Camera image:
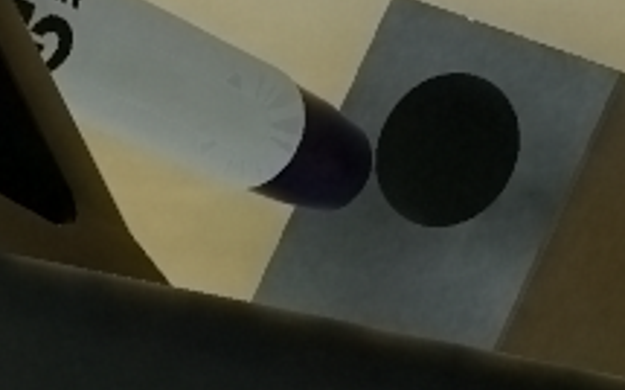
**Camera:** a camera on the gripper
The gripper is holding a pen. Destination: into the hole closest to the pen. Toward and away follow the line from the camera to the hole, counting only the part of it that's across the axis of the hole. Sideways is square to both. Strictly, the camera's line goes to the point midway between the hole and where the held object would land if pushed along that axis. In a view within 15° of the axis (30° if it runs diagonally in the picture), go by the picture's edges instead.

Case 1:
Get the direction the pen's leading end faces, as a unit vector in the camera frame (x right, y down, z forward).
[0.63, 0.30, 0.71]
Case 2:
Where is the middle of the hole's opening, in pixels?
(446, 149)
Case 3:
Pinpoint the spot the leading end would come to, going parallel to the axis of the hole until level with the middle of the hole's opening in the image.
(396, 199)
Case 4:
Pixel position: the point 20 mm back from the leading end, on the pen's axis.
(211, 106)
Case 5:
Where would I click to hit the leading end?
(342, 170)
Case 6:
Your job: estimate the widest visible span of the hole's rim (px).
161
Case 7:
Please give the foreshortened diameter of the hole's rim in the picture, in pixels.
136
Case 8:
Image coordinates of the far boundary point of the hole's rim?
(386, 117)
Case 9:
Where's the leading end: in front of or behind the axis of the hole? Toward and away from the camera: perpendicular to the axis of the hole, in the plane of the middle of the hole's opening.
behind
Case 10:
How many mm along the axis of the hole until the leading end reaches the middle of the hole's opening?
9.4 mm
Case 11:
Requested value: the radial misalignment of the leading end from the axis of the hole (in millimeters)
6.3
